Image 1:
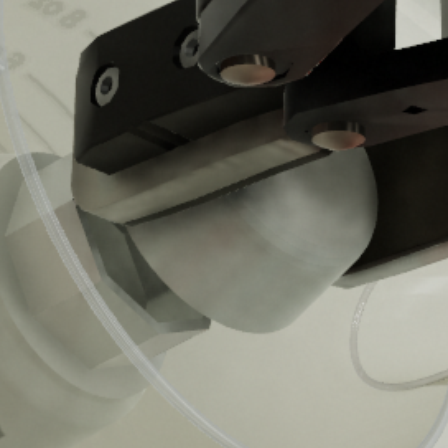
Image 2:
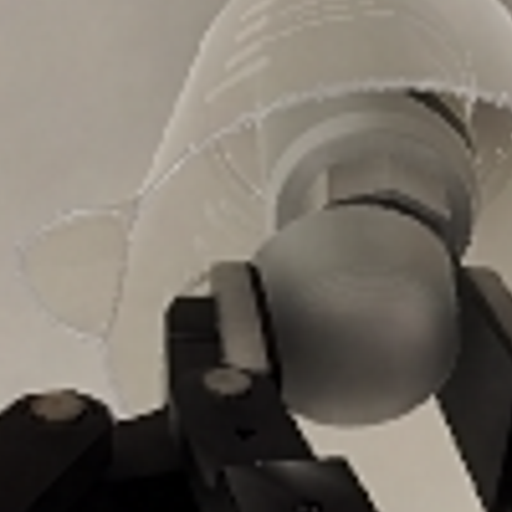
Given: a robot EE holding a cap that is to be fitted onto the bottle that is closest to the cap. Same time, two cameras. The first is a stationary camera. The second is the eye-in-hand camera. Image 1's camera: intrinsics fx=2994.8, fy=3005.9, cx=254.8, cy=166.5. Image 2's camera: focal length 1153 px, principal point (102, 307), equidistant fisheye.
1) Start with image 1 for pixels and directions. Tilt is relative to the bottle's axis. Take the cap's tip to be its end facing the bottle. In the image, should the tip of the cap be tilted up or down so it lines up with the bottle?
up

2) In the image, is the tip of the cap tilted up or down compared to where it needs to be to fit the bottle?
down

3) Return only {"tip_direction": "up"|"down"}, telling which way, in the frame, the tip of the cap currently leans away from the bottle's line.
{"tip_direction": "down"}

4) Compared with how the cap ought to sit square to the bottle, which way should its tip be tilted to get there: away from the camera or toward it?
Toward it

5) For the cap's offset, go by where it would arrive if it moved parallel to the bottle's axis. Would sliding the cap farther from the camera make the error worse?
Yes

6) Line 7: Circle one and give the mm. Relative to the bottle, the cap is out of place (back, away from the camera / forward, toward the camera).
Back, away from the camera, 5 mm

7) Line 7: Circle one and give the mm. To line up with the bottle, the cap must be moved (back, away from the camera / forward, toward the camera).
Forward, toward the camera, 5 mm
